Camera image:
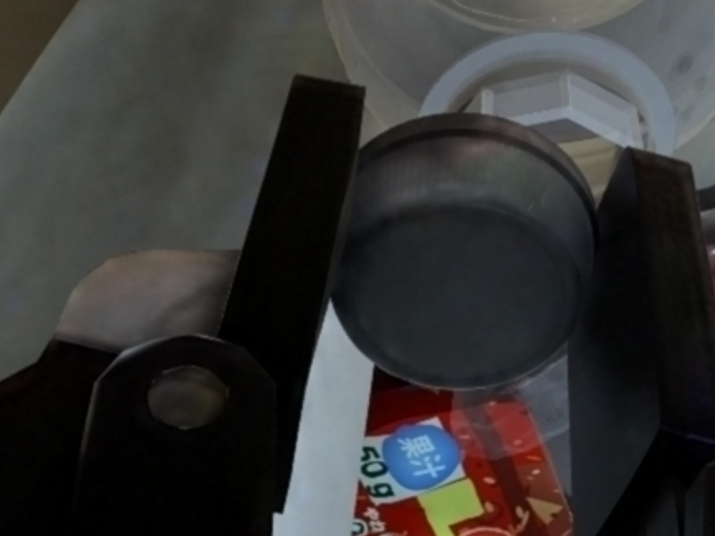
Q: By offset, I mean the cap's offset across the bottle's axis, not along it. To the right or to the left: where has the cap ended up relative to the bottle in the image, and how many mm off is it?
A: To the left, 9 mm
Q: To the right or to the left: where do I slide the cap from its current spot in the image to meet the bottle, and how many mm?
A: To the right, 9 mm
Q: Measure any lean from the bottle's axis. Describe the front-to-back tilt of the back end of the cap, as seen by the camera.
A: Leaning toward the camera
